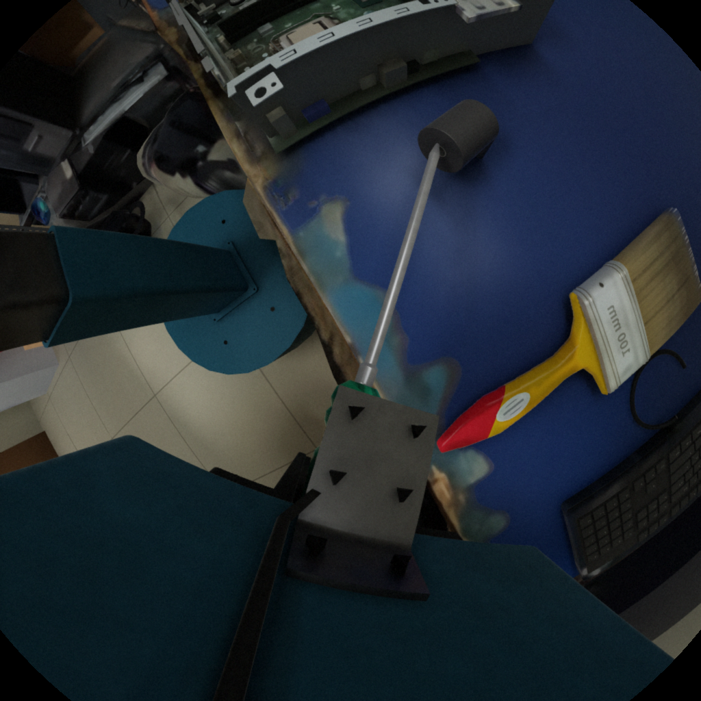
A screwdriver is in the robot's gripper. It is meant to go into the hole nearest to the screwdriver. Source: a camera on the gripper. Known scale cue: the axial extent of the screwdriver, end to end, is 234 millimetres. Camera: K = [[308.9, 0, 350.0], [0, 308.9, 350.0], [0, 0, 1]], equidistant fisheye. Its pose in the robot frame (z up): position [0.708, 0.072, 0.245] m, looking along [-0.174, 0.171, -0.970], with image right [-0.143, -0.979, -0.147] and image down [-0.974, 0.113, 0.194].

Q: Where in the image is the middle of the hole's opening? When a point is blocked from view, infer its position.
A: [439, 150]
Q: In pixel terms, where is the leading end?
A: [437, 143]
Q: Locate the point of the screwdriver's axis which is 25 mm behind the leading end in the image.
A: [429, 171]
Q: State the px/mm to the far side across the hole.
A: 0.9
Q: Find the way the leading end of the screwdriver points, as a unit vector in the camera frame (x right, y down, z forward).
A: [0.32, -0.94, 0.06]
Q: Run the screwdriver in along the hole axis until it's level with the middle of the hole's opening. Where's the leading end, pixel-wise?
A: [440, 142]
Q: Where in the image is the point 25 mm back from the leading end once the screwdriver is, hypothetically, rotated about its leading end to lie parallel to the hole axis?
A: [413, 164]
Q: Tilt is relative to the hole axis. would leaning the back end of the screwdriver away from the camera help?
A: yes
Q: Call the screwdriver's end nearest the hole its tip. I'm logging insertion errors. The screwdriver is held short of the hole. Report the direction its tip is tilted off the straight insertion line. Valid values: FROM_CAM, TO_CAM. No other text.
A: FROM_CAM
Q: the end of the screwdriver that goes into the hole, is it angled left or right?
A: left
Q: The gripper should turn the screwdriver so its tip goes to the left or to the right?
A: So the tip goes to the right.
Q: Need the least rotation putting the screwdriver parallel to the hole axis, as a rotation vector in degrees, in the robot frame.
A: [-6, 3, -23]
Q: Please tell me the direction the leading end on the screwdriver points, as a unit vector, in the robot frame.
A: [0.86, -0.41, -0.29]
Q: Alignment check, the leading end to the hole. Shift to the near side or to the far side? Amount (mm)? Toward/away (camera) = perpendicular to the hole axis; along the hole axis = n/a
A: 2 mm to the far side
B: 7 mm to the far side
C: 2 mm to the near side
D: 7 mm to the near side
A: B
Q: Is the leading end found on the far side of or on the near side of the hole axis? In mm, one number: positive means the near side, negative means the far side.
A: 7
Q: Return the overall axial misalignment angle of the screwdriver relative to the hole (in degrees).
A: 24
